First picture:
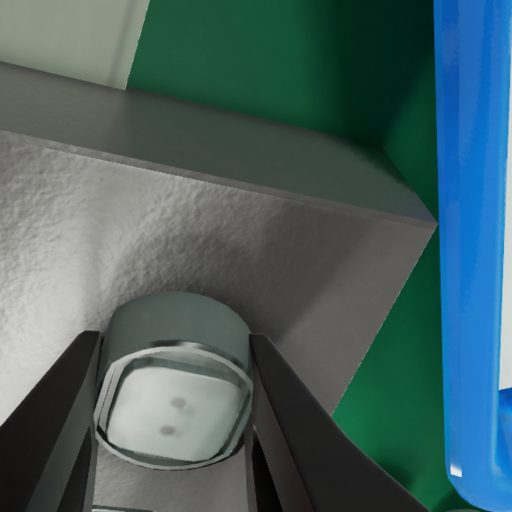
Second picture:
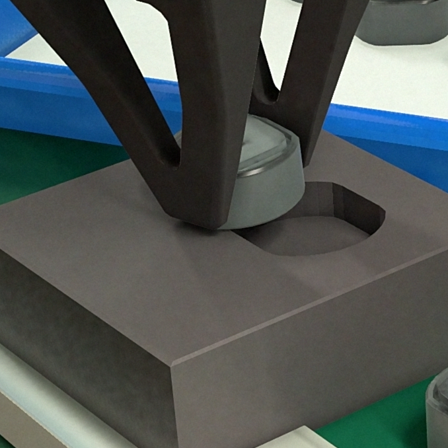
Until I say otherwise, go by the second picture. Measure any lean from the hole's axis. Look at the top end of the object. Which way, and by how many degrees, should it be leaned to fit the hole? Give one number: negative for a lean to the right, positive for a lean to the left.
-3°
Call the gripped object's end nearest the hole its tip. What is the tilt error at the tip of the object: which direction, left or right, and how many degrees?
Right, 3°
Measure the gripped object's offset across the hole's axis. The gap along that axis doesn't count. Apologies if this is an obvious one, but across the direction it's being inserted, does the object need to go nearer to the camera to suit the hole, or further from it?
nearer
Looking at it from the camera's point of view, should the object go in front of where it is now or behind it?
front
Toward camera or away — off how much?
9.5 mm away from the camera.
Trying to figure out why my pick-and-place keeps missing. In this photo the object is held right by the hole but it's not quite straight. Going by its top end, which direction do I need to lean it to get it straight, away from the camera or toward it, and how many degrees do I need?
Away from the camera, 2°
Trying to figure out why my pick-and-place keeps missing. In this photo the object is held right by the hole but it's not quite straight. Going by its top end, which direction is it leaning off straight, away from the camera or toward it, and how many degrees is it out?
Toward the camera, 2°
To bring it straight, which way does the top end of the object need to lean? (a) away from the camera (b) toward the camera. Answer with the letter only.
a
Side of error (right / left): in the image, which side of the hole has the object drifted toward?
Left
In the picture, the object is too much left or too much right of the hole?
Too much left
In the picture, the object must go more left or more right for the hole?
More right
